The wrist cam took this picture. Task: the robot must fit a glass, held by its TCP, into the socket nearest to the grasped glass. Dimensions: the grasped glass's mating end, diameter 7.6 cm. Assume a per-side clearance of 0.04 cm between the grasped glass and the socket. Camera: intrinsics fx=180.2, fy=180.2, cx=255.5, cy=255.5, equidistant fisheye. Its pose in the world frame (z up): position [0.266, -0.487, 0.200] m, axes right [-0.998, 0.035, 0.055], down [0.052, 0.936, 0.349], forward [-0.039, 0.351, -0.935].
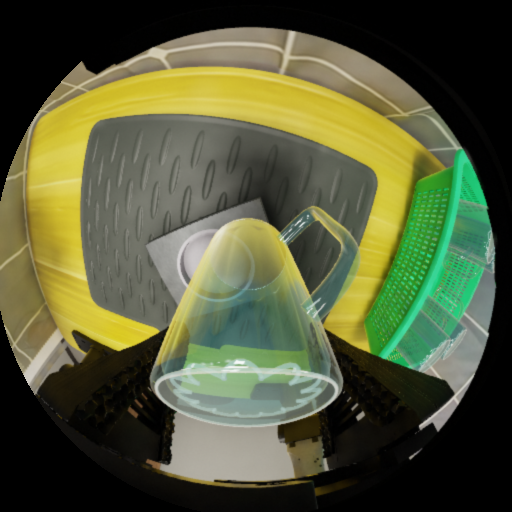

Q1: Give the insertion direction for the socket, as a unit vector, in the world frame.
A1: [0.00, 0.00, -1.00]

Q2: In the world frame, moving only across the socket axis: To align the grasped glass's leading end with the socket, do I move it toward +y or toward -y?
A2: +y

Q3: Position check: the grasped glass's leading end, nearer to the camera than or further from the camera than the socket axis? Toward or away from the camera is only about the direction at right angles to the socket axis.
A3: nearer

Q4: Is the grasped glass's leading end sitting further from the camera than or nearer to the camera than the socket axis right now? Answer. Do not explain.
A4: nearer

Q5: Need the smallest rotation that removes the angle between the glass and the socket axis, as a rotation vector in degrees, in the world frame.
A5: [4, -2, 0]

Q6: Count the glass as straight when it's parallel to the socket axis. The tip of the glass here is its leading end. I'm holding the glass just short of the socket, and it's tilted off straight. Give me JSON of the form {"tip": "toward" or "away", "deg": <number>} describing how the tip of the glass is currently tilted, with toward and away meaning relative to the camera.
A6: {"tip": "toward", "deg": 4}

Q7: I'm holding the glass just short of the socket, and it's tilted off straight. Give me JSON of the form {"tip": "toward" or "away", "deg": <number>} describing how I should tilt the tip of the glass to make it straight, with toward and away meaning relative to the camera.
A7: {"tip": "away", "deg": 4}

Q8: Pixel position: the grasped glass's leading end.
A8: [248, 257]

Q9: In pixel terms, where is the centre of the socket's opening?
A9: [214, 268]

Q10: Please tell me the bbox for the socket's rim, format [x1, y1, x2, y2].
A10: [180, 232, 251, 299]

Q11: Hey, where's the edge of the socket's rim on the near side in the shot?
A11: [220, 233]

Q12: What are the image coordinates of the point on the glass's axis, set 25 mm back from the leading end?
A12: [247, 270]

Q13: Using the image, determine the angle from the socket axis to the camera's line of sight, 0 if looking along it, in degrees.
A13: 26°

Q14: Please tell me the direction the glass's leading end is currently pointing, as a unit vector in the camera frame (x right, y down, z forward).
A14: [-0.03, -0.41, 0.91]

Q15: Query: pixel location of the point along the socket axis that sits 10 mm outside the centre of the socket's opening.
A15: [213, 272]

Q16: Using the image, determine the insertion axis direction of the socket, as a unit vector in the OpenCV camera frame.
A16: [-0.05, -0.35, 0.94]

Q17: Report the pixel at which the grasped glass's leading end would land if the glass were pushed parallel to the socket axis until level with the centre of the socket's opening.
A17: [247, 253]

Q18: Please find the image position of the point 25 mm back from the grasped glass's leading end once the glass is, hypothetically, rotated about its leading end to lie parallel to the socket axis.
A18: [248, 268]
